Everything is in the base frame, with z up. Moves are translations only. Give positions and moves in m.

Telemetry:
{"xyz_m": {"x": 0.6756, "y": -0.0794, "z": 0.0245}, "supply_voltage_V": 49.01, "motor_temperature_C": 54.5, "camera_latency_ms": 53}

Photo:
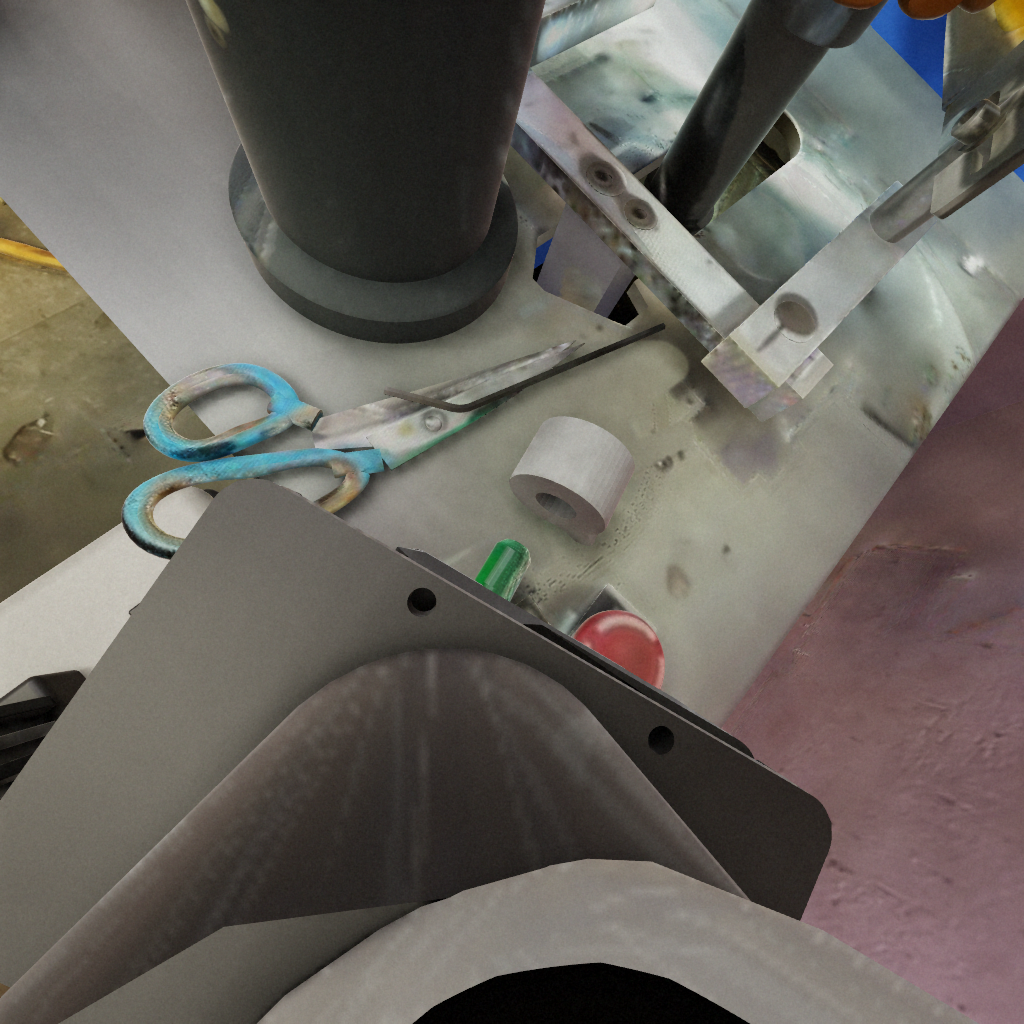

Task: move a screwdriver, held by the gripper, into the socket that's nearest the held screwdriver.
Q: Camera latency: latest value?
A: 53 ms

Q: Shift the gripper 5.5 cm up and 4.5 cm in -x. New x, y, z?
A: {"x": 0.6306, "y": -0.0794, "z": 0.0795}
